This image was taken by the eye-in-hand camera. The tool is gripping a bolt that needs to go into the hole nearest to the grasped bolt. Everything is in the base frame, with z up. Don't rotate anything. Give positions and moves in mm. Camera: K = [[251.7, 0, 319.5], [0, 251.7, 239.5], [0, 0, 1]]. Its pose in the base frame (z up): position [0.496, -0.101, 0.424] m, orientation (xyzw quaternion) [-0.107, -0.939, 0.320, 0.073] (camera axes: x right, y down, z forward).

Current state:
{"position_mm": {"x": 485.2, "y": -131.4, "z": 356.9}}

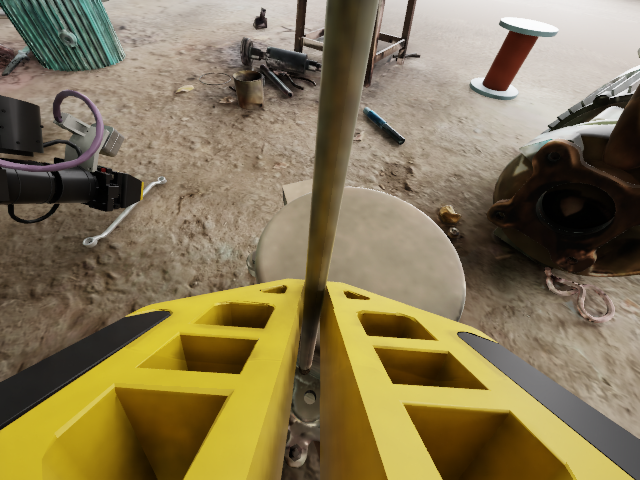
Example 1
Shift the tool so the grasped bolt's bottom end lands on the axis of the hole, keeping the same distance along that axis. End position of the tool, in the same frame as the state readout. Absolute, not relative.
{"x": 483.8, "y": -122.8, "z": 356.9}

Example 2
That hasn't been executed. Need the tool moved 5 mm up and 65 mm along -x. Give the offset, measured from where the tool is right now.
{"x": -65.0, "y": 0.0, "z": 5.0}
